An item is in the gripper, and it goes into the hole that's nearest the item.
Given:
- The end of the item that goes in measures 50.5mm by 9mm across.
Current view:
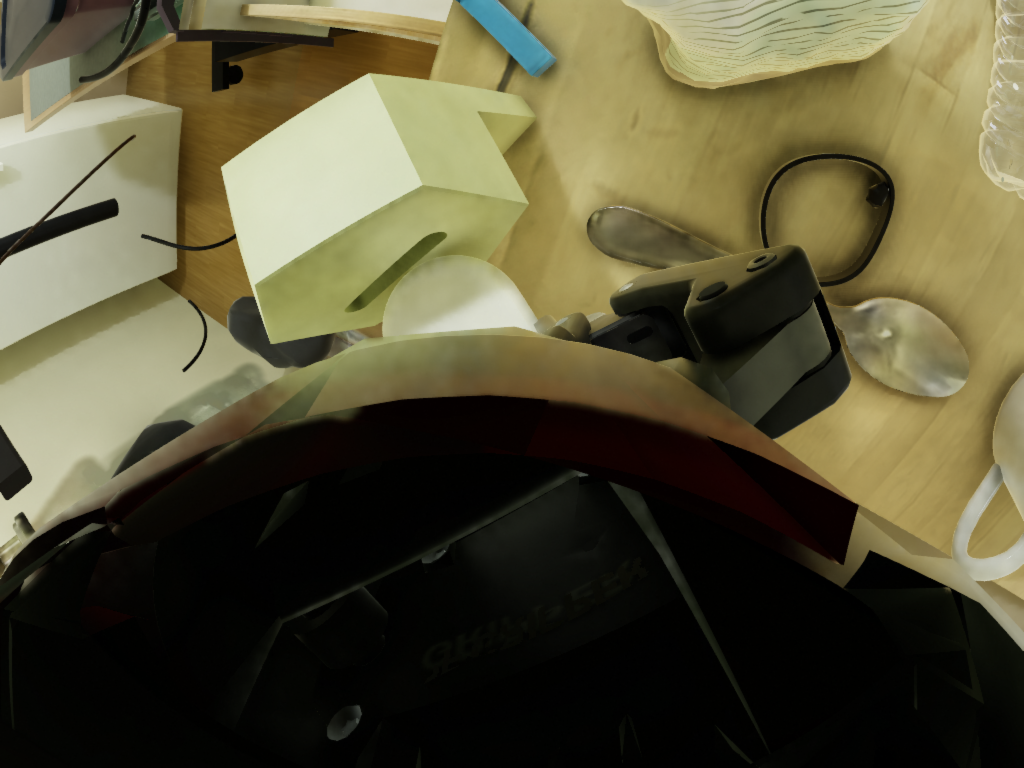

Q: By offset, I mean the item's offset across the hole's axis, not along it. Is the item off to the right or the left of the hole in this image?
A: The right
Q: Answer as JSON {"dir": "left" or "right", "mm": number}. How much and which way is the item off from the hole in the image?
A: {"dir": "right", "mm": 8}
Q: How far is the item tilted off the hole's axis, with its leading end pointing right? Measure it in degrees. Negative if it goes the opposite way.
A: -9
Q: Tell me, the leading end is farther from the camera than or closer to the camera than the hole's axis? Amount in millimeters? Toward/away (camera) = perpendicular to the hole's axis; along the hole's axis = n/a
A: 1 mm farther
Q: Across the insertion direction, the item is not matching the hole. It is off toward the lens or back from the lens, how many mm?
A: Back from the lens, 1 mm.
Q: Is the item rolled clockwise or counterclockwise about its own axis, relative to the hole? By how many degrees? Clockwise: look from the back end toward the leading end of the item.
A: 29 degrees clockwise
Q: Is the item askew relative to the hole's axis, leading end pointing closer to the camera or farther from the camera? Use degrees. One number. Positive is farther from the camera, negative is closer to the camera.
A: -13
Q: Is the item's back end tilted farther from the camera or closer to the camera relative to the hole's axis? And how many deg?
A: 13 degrees farther
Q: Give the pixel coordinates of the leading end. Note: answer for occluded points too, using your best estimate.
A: (414, 268)
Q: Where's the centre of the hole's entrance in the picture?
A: (391, 275)
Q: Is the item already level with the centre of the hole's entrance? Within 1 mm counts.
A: yes
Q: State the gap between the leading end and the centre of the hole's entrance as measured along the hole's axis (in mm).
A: 0
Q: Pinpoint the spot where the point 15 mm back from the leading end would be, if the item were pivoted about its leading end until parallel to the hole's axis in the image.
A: (431, 306)
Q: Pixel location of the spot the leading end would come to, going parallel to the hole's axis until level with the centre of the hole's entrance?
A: (413, 266)
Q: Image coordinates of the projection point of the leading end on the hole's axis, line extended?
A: (391, 276)
